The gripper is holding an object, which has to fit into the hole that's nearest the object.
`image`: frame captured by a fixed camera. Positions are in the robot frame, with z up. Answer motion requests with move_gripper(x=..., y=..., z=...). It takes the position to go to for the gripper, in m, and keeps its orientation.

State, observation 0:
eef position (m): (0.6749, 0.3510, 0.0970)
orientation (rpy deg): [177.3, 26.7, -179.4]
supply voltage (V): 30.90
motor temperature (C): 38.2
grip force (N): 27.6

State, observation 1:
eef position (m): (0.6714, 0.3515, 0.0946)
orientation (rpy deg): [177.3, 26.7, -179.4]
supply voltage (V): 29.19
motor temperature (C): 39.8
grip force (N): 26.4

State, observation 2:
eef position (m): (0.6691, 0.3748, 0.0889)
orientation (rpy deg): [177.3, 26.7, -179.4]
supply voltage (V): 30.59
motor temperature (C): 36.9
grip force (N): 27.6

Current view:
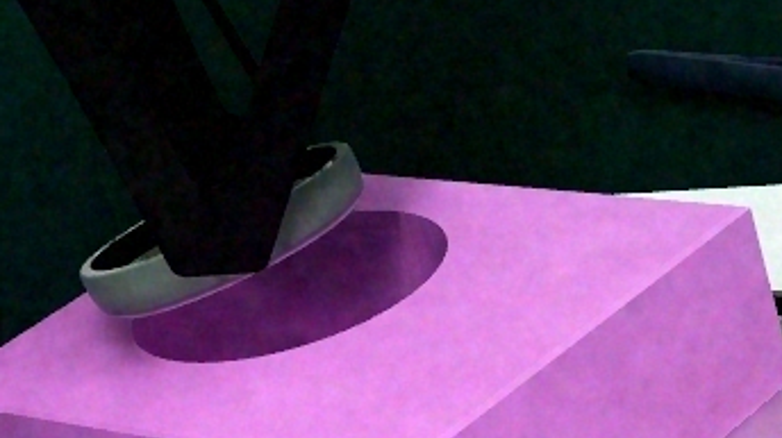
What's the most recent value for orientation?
[177.3, 26.7, -179.4]
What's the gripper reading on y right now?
0.3748
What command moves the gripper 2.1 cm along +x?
move_gripper(x=0.6901, y=0.3748, z=0.0889)
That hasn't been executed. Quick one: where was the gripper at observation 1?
(0.6714, 0.3515, 0.0946)
